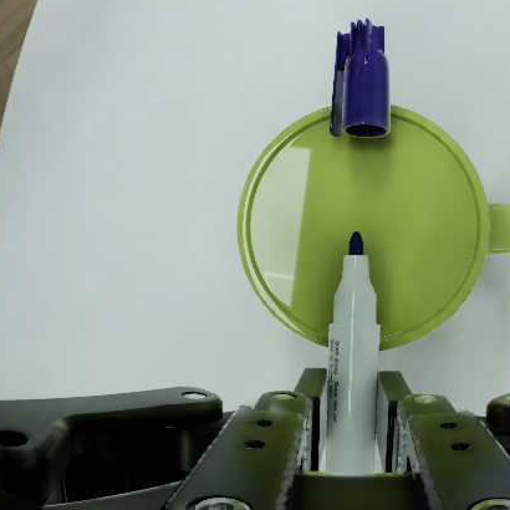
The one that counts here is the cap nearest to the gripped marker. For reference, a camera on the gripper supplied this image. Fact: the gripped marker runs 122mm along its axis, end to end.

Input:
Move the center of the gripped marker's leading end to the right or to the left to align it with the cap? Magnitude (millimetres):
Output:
Right, 1.8 mm
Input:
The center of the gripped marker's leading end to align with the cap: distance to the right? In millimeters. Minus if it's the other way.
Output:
1.8
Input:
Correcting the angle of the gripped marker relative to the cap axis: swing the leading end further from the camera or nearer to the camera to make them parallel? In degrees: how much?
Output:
Nearer, 0.9°
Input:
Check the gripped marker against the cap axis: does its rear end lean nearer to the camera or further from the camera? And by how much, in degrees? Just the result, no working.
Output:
Nearer, 0.9°
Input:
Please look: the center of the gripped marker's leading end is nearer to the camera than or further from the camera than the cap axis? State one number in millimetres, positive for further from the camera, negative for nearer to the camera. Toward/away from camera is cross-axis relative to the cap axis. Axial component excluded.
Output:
-0.2
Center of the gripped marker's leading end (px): (356, 230)
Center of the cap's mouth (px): (365, 131)
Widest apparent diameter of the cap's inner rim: 41 px
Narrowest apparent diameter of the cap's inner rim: 13 px
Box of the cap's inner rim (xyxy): [345, 124, 386, 137]
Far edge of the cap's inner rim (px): (365, 137)
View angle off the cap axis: 72.1°
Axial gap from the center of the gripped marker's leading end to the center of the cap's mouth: 31.6 mm
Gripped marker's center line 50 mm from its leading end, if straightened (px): (347, 392)
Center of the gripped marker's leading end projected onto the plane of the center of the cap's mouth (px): (360, 130)
